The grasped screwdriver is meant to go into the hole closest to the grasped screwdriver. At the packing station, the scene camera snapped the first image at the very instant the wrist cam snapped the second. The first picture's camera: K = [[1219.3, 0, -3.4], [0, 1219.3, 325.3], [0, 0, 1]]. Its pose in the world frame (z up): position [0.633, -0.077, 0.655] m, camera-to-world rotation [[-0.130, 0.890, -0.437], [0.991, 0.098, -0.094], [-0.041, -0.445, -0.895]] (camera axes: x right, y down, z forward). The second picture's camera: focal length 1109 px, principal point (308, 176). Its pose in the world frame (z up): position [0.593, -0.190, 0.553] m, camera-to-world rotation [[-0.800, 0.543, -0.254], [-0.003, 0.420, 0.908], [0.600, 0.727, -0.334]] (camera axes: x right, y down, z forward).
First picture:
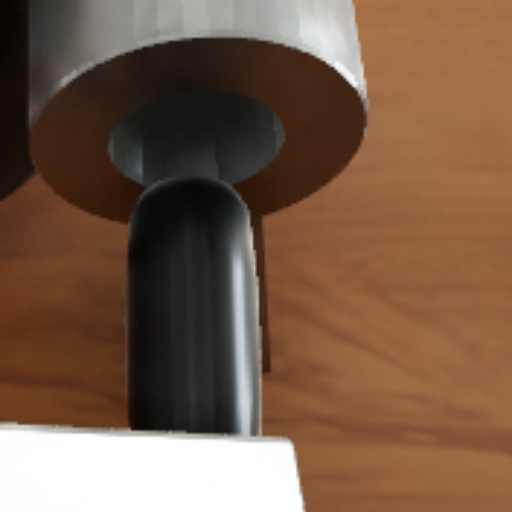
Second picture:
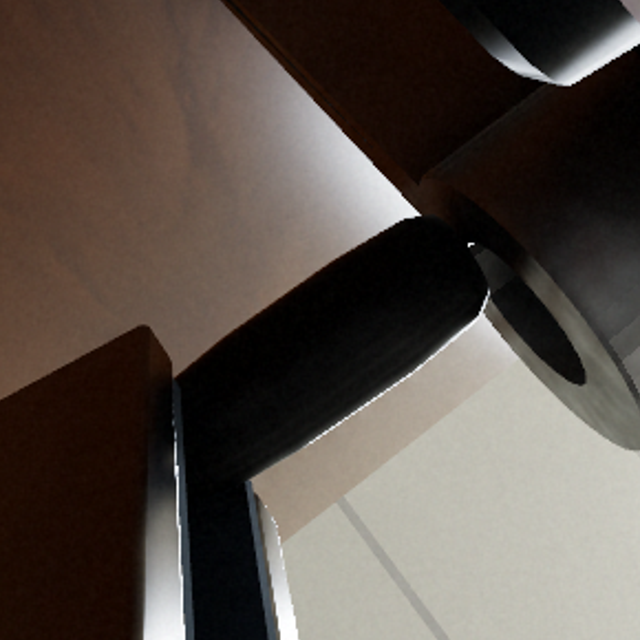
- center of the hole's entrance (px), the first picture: (195, 144)
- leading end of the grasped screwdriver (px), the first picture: (188, 191)
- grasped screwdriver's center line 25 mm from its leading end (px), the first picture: (192, 381)
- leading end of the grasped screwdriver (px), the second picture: (467, 250)
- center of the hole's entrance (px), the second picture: (524, 313)
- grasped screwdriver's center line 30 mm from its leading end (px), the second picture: (252, 399)
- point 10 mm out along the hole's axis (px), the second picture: (455, 368)
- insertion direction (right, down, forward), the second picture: [0.79, -0.59, 0.15]
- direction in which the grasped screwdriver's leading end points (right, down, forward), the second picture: [0.82, -0.54, 0.16]
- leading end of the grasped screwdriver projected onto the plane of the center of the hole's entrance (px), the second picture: (468, 249)
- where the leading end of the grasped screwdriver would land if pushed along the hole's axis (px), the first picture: (188, 190)
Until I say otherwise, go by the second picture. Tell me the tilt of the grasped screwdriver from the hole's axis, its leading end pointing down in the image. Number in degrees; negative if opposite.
3
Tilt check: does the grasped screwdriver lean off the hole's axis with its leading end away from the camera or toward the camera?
away
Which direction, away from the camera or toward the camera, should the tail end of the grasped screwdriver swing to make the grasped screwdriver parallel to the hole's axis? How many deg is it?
away, 2 degrees
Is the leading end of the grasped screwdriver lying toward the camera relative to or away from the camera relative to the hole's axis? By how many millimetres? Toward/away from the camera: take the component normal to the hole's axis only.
away, 1.8 mm
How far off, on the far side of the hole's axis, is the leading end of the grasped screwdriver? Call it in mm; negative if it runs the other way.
1.8
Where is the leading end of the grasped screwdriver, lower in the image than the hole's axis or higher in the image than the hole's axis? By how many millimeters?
higher, 9.6 mm
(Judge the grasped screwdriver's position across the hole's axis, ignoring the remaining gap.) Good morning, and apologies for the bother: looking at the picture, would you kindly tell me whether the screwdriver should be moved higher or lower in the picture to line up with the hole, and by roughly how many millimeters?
Lower, by 9.6 mm
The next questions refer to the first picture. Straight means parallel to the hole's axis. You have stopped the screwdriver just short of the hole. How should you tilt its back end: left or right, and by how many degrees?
Right, 2°
